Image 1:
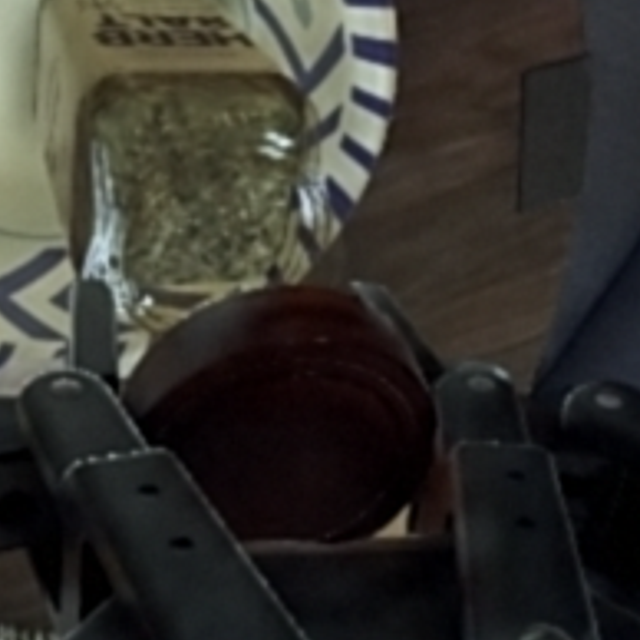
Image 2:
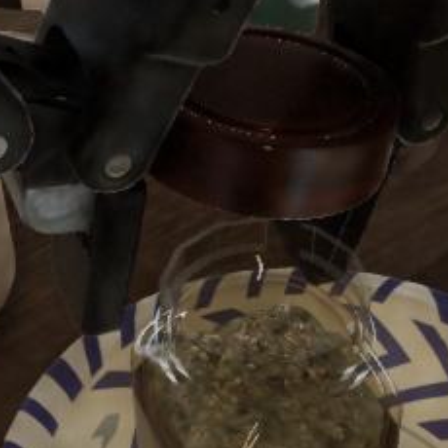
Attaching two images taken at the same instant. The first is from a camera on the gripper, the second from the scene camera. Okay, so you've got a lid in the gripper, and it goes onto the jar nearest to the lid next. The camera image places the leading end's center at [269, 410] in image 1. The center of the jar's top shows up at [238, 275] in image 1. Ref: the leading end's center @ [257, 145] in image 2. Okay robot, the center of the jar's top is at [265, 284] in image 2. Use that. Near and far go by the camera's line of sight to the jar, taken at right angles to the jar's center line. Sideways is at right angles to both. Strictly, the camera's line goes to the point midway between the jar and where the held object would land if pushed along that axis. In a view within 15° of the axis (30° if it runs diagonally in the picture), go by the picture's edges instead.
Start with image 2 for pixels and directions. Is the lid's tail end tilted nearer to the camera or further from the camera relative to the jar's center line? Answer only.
further
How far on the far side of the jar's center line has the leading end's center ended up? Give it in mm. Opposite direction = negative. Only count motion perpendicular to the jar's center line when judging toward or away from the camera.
7
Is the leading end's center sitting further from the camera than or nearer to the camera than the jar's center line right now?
further
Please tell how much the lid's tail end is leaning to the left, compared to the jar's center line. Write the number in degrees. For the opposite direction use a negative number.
-6.9
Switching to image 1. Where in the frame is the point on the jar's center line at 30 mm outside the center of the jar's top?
[303, 392]
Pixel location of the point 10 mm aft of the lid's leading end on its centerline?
[281, 458]
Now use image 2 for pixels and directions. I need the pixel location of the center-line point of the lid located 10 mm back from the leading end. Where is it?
[266, 91]
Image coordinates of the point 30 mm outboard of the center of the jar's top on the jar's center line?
[270, 143]
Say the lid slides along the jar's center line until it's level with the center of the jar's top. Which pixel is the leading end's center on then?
[254, 255]
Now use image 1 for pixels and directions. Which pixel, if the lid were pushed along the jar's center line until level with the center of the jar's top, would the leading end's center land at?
[222, 315]
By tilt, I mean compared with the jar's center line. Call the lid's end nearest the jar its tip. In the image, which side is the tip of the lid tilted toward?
Right
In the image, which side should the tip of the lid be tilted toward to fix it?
Left
